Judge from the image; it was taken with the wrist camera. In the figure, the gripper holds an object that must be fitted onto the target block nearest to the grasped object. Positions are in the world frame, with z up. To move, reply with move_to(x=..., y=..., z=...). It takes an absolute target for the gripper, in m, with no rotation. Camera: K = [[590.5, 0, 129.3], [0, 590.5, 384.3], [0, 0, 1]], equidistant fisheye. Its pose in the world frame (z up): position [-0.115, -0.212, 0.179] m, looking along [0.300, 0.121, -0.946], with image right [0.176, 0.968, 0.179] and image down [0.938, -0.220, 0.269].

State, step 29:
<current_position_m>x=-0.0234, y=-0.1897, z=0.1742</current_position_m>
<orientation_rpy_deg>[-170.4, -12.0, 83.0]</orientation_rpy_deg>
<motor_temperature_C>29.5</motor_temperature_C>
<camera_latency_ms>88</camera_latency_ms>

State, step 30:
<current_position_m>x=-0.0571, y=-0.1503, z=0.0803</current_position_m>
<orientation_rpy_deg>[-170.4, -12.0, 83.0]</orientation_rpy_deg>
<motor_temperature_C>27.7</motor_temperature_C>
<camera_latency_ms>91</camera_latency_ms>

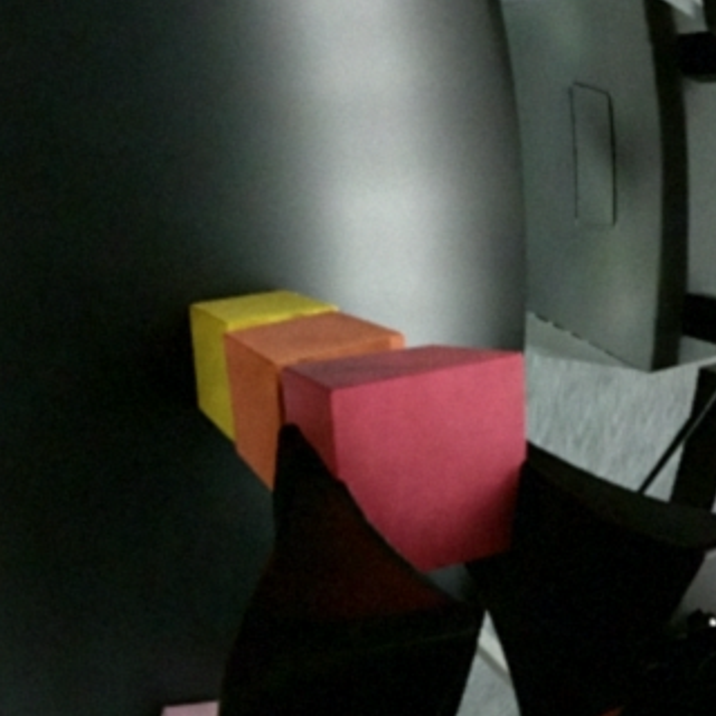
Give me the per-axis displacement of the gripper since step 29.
x=-0.0337, y=0.0394, z=-0.0939

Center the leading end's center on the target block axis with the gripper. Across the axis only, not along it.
move_to(x=-0.0573, y=-0.1507, z=0.0803)
